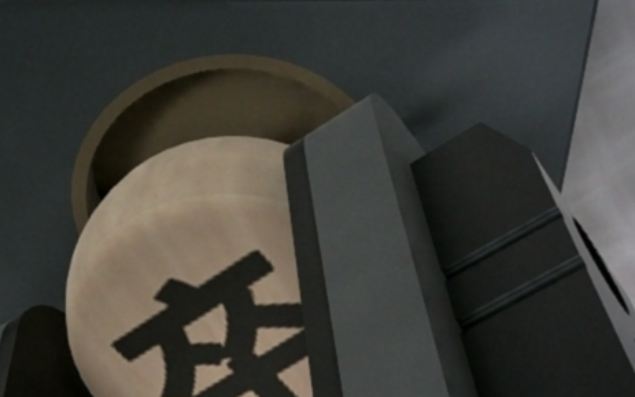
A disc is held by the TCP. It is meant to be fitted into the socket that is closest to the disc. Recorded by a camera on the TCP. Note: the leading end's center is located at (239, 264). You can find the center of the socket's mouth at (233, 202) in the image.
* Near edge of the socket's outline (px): (225, 68)
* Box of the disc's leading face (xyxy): [90, 128, 389, 381]
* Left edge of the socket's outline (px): (86, 211)
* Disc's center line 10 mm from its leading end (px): (231, 341)
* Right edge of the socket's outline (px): (378, 194)
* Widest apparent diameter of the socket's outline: 292 px
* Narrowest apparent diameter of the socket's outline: 248 px
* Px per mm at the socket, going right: 11.5

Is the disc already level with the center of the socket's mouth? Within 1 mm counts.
No
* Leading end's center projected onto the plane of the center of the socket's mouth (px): (235, 194)
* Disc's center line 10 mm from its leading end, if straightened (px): (244, 345)

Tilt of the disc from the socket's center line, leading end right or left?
Right

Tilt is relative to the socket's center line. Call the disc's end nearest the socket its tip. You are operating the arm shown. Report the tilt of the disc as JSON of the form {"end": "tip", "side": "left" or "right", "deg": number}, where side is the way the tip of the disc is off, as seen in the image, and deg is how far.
{"end": "tip", "side": "right", "deg": 5}

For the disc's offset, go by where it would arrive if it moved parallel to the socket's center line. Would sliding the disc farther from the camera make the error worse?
No

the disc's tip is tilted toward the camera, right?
no
